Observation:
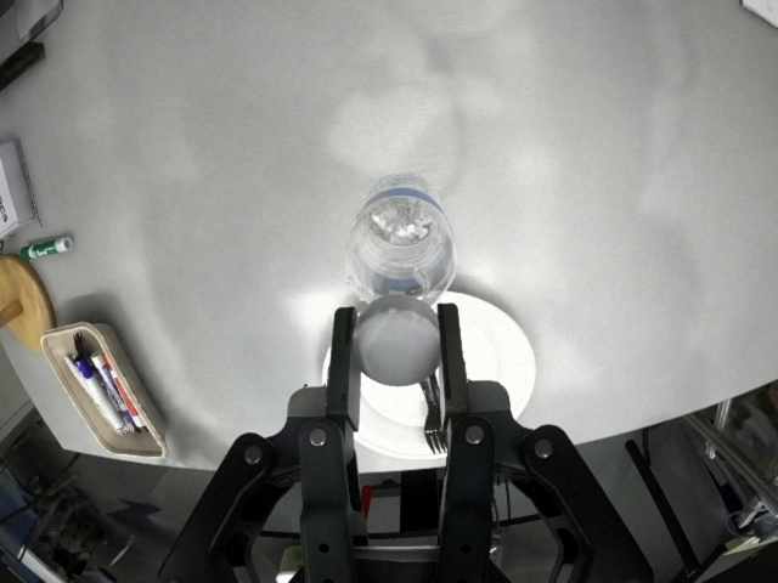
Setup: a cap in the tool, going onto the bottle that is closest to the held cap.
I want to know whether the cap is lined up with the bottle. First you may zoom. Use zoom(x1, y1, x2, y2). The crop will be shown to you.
zoom(300, 250, 460, 410)
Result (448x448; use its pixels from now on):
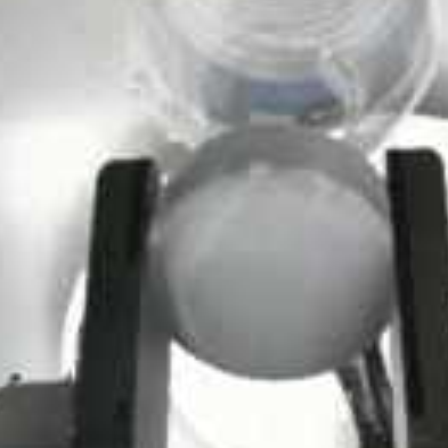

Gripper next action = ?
Move the cap 1.5 mm farther from the camera. Then guide it straight on.
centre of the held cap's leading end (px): (276, 229)
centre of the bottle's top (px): (279, 130)
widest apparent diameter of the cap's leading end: 245 px
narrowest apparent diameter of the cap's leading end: 208 px
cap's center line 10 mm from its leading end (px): (273, 274)
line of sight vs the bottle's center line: 25 degrees
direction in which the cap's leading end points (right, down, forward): [0.05, -0.42, 0.91]
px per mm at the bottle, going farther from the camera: 6.1
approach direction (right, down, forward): [0.04, -0.41, 0.91]
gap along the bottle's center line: 32.2 mm
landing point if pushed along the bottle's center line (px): (279, 120)
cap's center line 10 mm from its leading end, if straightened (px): (274, 273)
